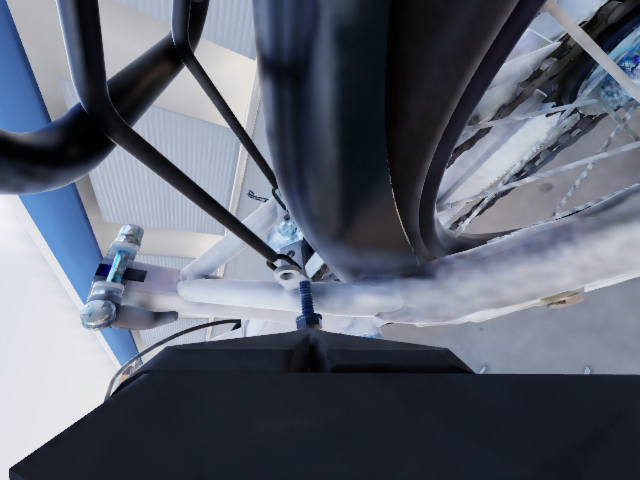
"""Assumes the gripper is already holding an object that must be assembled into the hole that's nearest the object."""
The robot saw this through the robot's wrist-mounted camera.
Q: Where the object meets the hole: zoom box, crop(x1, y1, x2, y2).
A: crop(260, 250, 360, 350)
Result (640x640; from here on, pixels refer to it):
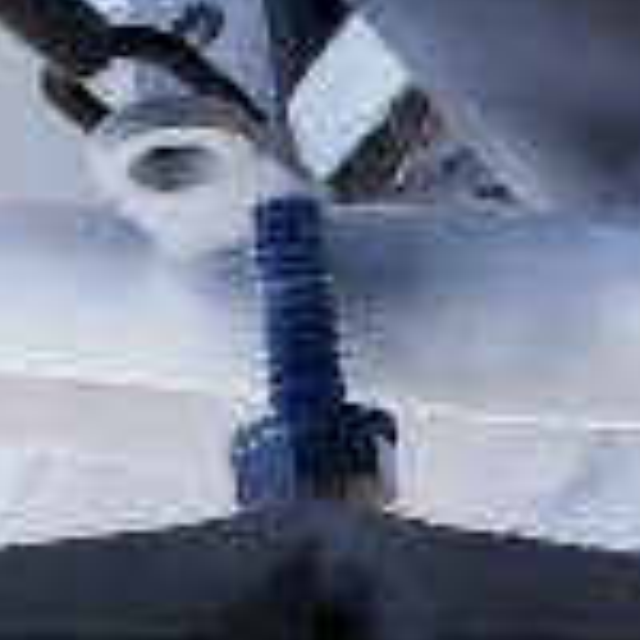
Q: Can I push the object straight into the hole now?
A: Not yet. Move the object 7.8 mm left and 4.5 mm to the near side. Then push it straight in.
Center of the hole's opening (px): [177, 167]
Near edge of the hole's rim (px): [173, 143]
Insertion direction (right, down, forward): [-0.14, -0.79, 0.59]
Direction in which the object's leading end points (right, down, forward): [-0.14, -0.79, 0.60]
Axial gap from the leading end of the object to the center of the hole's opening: 2.3 mm
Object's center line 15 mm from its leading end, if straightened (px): [307, 406]
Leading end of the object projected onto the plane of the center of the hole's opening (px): [283, 185]
